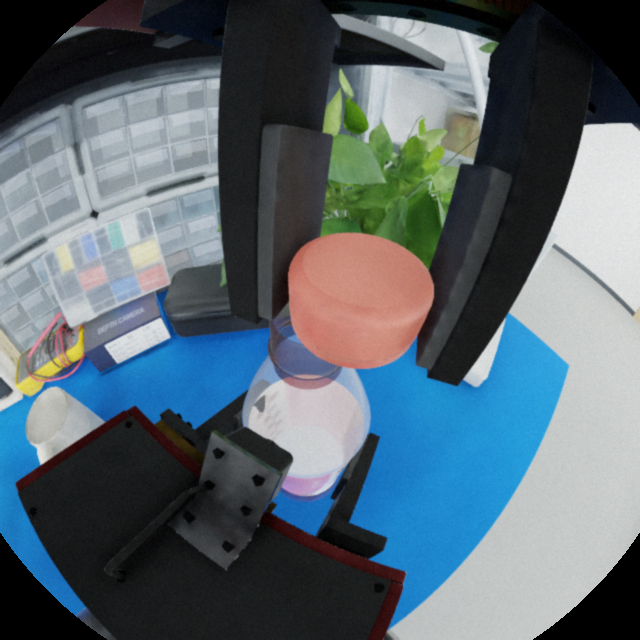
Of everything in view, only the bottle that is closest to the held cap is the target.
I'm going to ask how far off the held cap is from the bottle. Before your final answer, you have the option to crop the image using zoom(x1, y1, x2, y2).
zoom(190, 250, 480, 540)
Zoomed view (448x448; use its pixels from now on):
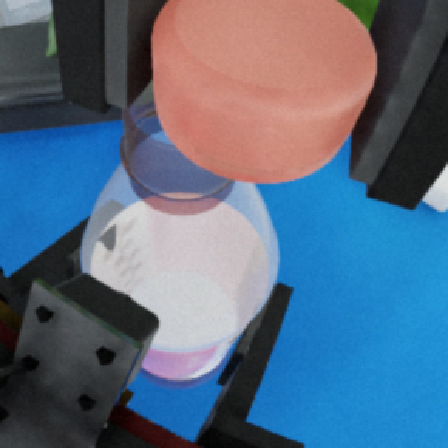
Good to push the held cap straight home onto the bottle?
No. Shift the held cap 11.9 mm left and 13.6 mm away from the camera. Then slide it straight on.
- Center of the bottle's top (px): (184, 102)
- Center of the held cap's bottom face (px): (253, 102)
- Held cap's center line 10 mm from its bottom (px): (264, 51)
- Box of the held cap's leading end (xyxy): [156, 42, 347, 186]
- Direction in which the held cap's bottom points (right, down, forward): [-0.06, 0.68, 0.73]
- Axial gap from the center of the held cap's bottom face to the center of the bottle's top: 15.2 mm
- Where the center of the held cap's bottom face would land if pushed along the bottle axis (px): (241, 163)
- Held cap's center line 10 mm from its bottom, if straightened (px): (264, 50)
